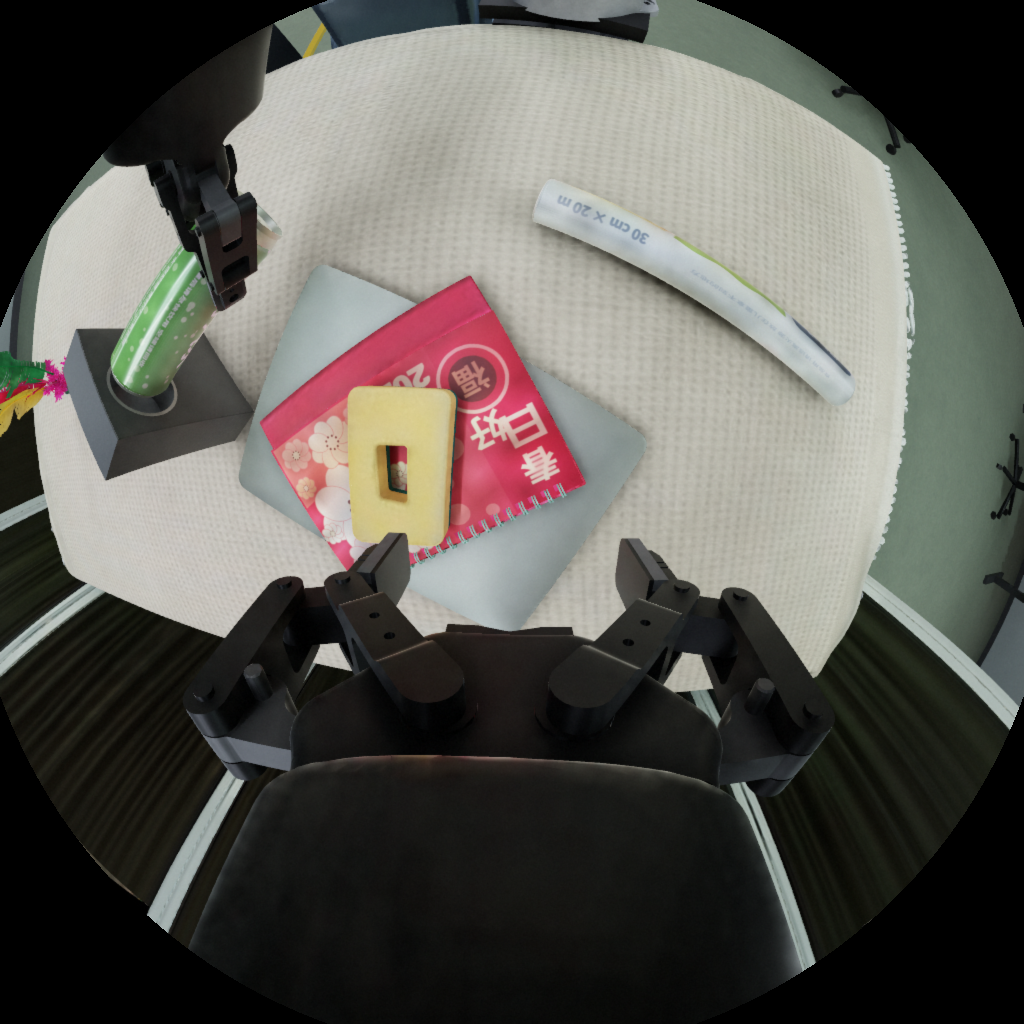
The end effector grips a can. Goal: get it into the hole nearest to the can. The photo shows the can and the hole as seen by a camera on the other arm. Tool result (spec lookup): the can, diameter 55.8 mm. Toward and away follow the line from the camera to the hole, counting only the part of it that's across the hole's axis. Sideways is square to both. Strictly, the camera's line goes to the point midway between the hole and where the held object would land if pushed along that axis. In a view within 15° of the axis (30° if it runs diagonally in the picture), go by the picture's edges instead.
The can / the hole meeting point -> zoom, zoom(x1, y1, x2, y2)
zoom(10, 140, 330, 460)
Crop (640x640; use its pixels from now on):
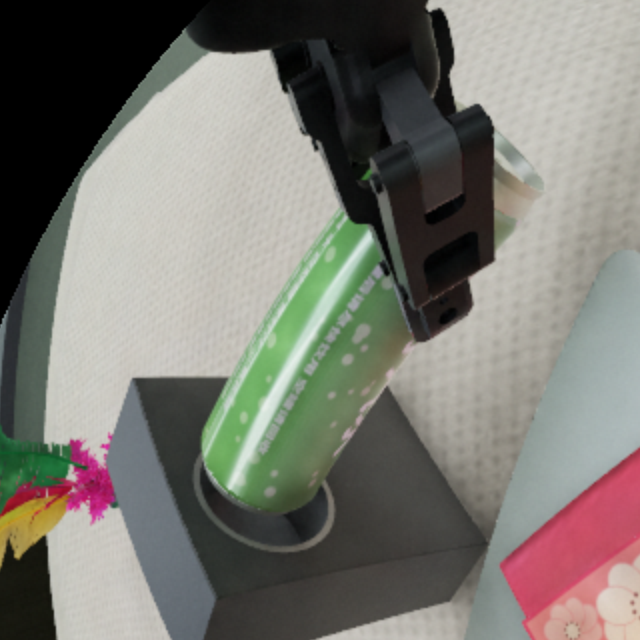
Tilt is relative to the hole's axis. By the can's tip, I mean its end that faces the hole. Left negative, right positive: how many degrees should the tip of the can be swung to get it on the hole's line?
3°
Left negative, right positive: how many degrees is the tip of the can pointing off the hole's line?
-3°
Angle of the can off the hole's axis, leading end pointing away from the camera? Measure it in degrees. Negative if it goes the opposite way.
-2
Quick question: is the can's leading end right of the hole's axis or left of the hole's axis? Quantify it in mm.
Left, 8 mm
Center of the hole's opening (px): x=265, y=489
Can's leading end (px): x=254, y=471
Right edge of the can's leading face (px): x=303, y=499
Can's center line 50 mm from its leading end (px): x=316, y=363
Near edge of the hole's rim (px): x=246, y=538
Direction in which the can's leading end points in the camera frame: [-0.80, 0.58, 0.16]
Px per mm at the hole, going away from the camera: 1.6
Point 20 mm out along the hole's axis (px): x=285, y=447
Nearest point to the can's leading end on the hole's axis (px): x=267, y=484
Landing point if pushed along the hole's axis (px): x=252, y=476
